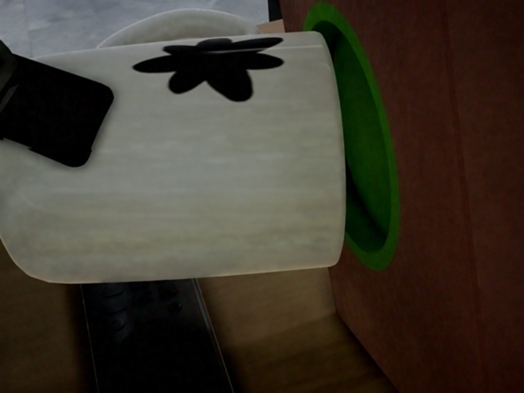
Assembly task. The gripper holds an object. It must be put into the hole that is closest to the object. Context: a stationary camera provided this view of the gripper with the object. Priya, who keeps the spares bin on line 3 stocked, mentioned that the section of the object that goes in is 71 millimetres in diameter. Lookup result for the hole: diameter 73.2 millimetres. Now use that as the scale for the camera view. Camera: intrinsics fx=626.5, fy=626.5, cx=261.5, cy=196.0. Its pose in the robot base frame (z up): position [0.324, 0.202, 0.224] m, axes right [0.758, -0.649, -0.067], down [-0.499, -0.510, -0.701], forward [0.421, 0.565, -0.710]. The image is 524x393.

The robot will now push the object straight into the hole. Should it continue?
Not yet. Swing the object's back end 9.0 deg toward the bottom of the picture and 6.5 deg to the near side, pivoting on its leading end. Move the object 1.8 mm toward the top of the picture and 2.8 mm to the far side. Then guide it straight in.
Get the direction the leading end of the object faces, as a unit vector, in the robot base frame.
[0.81, -0.58, -0.04]
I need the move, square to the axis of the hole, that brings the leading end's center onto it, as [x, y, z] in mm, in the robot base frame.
[1.4, 2.9, -0.6]
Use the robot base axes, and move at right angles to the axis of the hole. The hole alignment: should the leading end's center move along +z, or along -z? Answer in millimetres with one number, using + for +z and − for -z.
-0.6
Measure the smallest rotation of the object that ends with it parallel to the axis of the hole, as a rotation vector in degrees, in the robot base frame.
[-1, -2, 11]
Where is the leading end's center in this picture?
(325, 150)
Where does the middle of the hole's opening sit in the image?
(341, 140)
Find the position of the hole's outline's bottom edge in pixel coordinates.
(368, 253)
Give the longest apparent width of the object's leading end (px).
234 px
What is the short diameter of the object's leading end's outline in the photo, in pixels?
34 px
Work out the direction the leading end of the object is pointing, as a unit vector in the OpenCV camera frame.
[1.00, -0.08, 0.04]
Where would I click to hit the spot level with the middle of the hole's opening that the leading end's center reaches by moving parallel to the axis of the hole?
(345, 145)
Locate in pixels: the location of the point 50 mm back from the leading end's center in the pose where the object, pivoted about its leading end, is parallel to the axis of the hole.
(164, 188)
